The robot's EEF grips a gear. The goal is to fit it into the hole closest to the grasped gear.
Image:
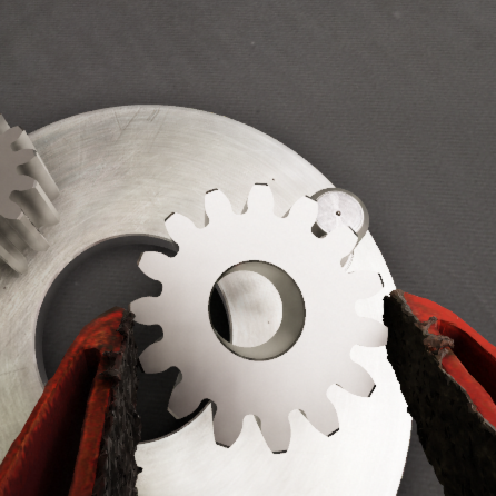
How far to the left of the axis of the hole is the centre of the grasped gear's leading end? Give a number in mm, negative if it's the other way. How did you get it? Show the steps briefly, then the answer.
Leading end at x=245, y=308, hole at x=131, y=329
Gap along the axis ≈ 27.2 mm
Pushed straight in, it lands at x=239, y=331
Its miss has a component of 107.5 px to the right
Scale that way ≈ 3.94 px/mm
Offset = 107.5 / 3.94 = 27.3 mm
Final answer: -27.3
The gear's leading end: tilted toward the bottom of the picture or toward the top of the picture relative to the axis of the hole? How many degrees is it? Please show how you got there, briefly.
Leading end at x=245, y=308
20 mm back along its center line: x=253, y=309
If it were straight, that would be at x=251, y=283
The difference has a component of 24.7 px toward the bottom of the picture
At about 5.81 px/mm, that's 24.7 / 5.81 = 4.3 mm
Its top leans asin(4.3 / 20) = 12° that way, so its leading end points toward the top of the picture
Final answer: Up, 12°
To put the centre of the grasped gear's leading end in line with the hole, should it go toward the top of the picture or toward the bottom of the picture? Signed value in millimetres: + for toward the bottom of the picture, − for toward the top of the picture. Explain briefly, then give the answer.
Leading end at x=245, y=308, hole at x=131, y=329
Gap along the axis ≈ 27.2 mm
Pushed straight in, it lands at x=239, y=331
Its miss has a component of 3.7 px toward the bottom of the picture
Scale that way ≈ 4.11 px/mm
Offset = 3.7 / 4.11 = 0.9 mm
Final answer: -0.9
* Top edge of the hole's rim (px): x=133, y=234
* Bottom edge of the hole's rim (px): x=129, y=443
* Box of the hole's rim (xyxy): [33, 235, 230, 443]
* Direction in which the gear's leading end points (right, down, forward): [0.08, 0.29, 0.95]
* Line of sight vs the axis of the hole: 12°
